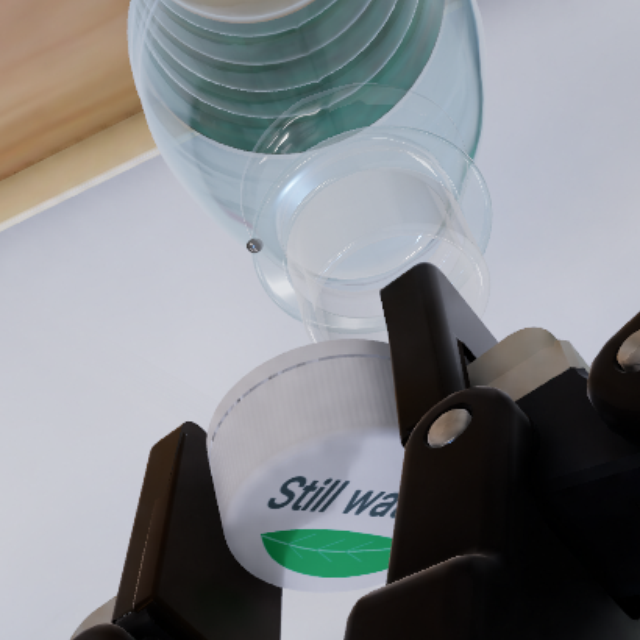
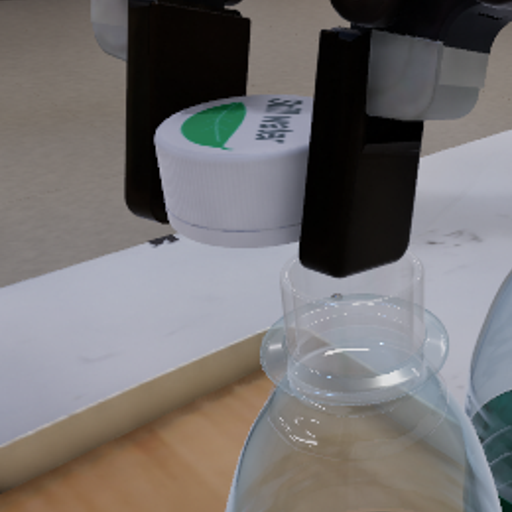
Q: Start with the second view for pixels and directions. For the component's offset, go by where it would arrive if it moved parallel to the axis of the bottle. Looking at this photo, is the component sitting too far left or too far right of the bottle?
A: It's sitting too far left.
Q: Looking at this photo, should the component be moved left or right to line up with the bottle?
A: It should be moved right.
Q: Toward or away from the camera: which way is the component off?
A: Away from the camera
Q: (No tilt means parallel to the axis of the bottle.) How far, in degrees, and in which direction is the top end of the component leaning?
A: 2° to the left
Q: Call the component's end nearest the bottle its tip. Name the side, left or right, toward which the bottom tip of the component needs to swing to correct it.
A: left
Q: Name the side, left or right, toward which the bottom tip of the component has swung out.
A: right
